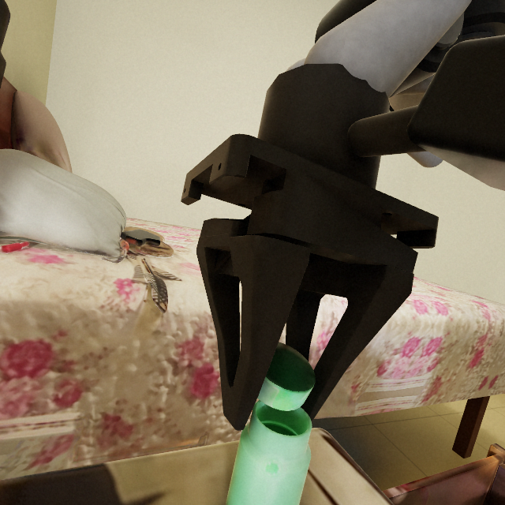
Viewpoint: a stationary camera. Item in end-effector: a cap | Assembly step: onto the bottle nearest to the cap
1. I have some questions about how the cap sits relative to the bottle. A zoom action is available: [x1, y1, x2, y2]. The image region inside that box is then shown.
[200, 310, 330, 440]
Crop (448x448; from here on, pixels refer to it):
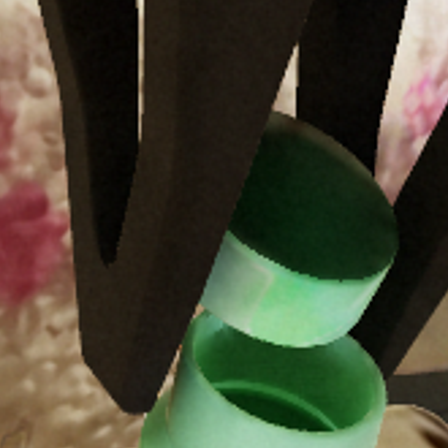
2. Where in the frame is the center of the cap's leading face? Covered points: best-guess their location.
[256, 248]
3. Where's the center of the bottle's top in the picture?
[284, 361]
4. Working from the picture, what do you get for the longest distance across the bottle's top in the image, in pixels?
216
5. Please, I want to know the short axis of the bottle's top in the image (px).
126
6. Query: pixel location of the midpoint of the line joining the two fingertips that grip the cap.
[228, 388]
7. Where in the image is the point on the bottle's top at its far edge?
[295, 303]
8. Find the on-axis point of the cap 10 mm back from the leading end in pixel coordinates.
[287, 188]
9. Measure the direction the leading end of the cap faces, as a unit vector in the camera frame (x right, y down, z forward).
[-0.37, 0.87, 0.33]
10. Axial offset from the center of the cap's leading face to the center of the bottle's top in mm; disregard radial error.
8 mm
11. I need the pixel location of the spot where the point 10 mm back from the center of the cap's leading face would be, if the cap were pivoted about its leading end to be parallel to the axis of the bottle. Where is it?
[272, 175]
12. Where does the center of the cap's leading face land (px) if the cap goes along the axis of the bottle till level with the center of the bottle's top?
[242, 307]
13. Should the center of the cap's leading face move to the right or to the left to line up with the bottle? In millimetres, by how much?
6 mm right
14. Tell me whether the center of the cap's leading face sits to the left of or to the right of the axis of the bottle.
left
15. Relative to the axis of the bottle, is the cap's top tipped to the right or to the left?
right
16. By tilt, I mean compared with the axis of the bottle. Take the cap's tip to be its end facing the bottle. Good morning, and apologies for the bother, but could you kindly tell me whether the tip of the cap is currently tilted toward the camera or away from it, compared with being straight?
Away
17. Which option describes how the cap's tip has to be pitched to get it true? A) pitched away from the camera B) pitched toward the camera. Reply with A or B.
B
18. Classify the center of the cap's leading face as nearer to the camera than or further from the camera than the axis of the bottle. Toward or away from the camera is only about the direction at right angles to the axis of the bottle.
further
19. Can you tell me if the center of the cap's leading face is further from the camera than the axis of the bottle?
yes
